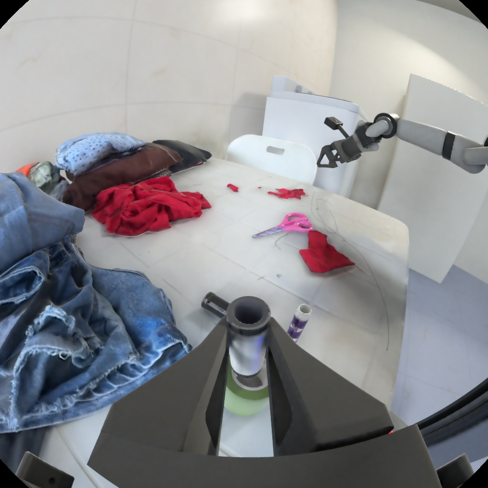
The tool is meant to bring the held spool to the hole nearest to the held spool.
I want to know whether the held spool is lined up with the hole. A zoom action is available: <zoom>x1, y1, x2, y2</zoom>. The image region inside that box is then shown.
<zoom>180, 290, 330, 440</zoom>
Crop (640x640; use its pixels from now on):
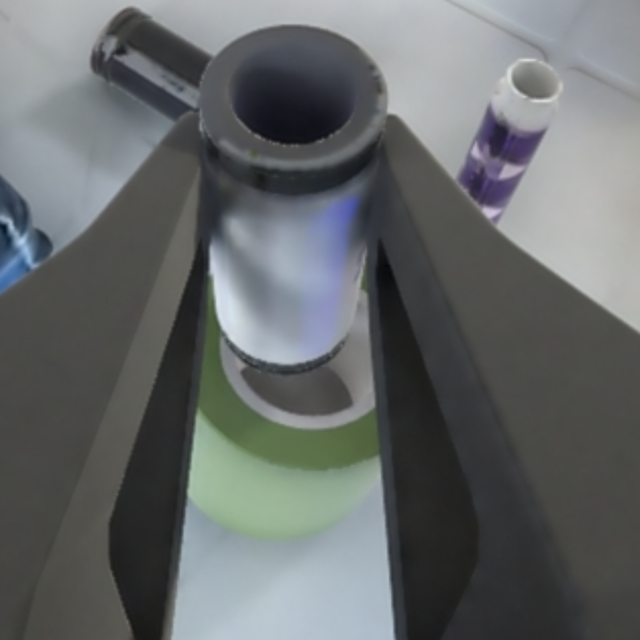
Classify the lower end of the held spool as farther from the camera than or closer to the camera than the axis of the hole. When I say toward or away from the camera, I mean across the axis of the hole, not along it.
farther
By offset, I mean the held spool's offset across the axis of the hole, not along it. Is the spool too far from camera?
Yes
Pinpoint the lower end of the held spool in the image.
(285, 318)
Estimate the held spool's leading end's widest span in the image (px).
132
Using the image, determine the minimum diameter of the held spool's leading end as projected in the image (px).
114
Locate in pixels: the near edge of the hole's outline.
(291, 413)
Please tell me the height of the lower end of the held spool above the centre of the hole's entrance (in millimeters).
2
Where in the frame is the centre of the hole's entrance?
(310, 348)
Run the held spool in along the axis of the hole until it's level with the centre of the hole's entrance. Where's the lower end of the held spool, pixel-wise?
(284, 324)
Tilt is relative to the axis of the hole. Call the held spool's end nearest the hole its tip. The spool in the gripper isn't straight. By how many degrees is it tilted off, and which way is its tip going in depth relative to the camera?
2°, tip away from the camera
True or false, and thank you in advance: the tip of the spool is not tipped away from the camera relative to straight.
False
